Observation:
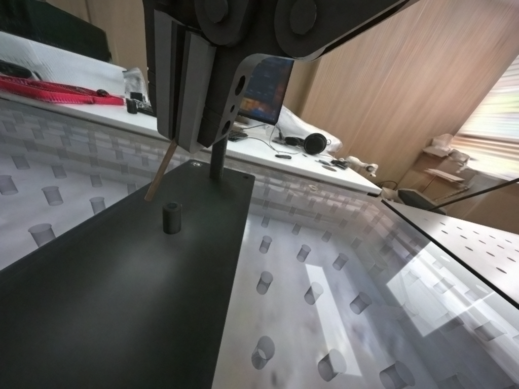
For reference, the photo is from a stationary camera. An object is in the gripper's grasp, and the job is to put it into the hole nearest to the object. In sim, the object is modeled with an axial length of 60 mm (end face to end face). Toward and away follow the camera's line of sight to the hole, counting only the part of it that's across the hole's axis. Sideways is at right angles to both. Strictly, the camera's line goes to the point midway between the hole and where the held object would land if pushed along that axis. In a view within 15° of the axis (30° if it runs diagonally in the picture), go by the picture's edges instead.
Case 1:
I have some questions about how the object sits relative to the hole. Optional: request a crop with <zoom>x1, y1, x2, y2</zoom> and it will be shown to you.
<zoom>100, 140, 200, 240</zoom>
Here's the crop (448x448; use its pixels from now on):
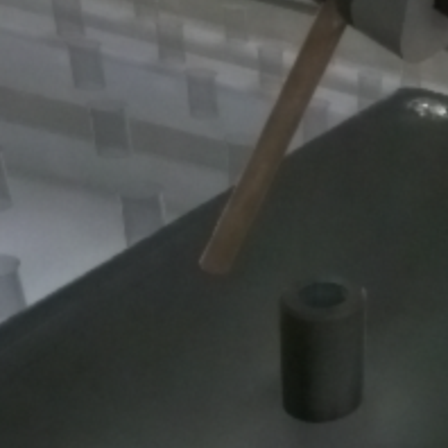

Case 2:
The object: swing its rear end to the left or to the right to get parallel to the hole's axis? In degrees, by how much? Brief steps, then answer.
Lower end at (213, 268)
20 mm back along its center line: (298, 91)
If it were straight, that would be at (195, 71)
The difference has a component of 101.9 px to the right
At about 13.45 px/mm, that's 101.9 / 13.45 = 7.6 mm
Its rear end leans asin(7.6 / 20) = 22° that way, so its lower end points to the left
Answer: 22° left

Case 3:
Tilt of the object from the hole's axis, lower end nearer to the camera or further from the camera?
Nearer

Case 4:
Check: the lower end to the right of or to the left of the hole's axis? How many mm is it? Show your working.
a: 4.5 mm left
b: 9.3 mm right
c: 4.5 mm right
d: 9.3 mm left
Lower end at (213, 268), hole at (323, 294)
Gap along the axis ≈ 1.6 mm
Pushed straight in, it lands at (214, 281)
Its miss has a component of 108.4 px to the left
Scale that way ≈ 11.71 px/mm
Offset = 108.4 / 11.71 = 9.3 mm
Answer: d
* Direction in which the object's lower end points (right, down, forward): [-0.53, 0.83, 0.19]
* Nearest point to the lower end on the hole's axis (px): (323, 281)
